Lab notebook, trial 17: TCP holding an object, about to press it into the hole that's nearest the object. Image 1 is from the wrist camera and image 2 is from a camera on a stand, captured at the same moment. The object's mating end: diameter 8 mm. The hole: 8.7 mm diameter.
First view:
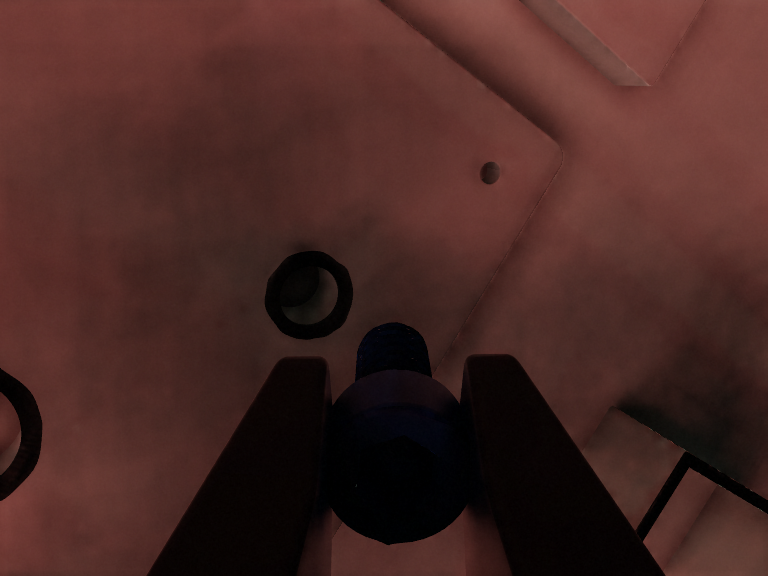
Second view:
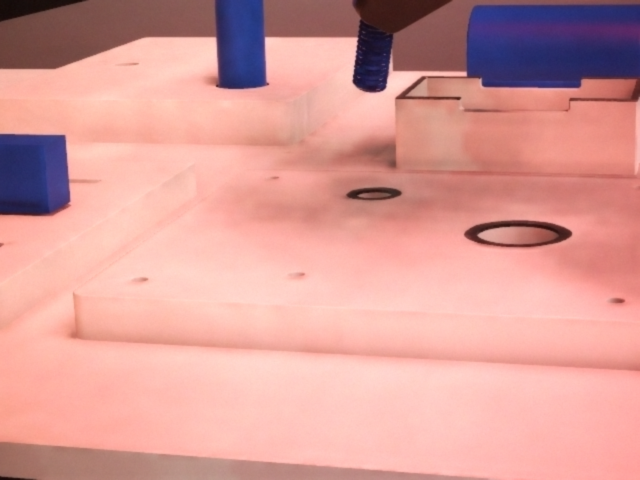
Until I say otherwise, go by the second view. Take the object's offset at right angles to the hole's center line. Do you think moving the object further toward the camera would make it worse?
No

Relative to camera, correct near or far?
Near

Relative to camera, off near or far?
Far

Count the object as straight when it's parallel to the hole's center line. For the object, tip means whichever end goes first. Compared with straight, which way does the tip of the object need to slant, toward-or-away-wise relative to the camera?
Toward the camera

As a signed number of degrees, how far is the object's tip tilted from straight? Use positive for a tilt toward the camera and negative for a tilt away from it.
-20°

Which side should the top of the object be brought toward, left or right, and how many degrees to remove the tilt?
Left, 8°

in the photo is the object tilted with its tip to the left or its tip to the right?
left
